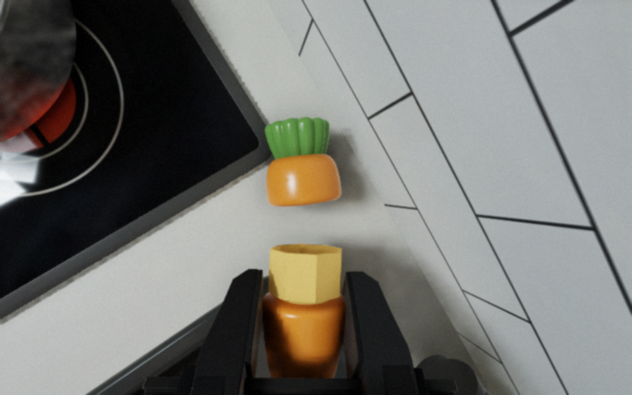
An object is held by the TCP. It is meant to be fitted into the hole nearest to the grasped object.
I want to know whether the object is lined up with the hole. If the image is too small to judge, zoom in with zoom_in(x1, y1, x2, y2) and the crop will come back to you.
zoom_in(140, 95, 440, 395)
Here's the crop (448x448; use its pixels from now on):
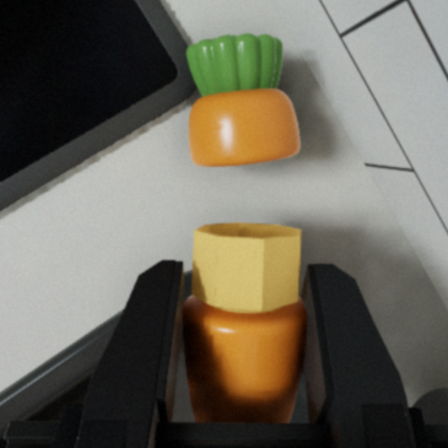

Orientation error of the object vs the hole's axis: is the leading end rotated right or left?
right

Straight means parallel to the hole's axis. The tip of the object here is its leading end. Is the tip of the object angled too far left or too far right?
Too far right

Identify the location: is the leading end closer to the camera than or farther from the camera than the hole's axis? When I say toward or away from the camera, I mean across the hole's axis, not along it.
closer

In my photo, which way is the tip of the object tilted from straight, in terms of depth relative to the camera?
Away from the camera

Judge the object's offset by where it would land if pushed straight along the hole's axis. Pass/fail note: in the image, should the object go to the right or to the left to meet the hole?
To the right

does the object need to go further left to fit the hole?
no
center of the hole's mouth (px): (246, 159)
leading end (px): (249, 229)
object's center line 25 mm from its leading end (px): (246, 317)
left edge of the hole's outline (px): (200, 165)
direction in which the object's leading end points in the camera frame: [0.04, -1.00, 0.03]
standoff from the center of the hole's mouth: 18.0 mm
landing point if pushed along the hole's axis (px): (242, 167)
